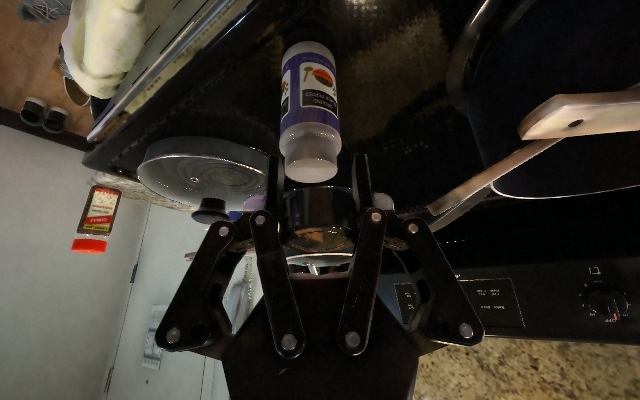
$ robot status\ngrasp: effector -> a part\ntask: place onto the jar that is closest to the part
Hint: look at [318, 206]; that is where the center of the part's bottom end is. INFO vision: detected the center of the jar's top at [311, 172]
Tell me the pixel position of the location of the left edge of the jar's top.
[284, 172]
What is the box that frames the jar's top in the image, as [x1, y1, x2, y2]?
[284, 158, 337, 183]
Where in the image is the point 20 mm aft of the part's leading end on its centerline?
[319, 239]
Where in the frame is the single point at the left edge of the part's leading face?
[280, 208]
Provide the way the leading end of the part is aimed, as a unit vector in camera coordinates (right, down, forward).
[-0.04, -0.88, 0.48]
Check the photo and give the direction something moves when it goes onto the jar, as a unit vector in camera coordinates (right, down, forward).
[-0.03, -0.93, 0.36]
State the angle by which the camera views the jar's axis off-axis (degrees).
62°
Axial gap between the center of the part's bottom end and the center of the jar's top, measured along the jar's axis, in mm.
35.4 mm
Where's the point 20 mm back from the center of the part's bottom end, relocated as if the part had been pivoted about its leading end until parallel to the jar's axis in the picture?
[319, 240]
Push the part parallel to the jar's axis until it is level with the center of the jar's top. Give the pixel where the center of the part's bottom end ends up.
[316, 155]
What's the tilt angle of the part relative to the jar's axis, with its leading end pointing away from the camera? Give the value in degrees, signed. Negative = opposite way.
8
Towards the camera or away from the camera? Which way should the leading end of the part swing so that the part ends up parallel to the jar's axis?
towards
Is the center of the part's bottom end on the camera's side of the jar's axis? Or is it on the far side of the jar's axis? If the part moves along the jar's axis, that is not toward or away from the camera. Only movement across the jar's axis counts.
camera's side
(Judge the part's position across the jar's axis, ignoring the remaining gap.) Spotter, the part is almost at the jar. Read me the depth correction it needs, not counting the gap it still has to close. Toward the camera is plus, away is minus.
-23.2 mm
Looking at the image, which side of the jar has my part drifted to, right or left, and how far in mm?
Right, 3.9 mm
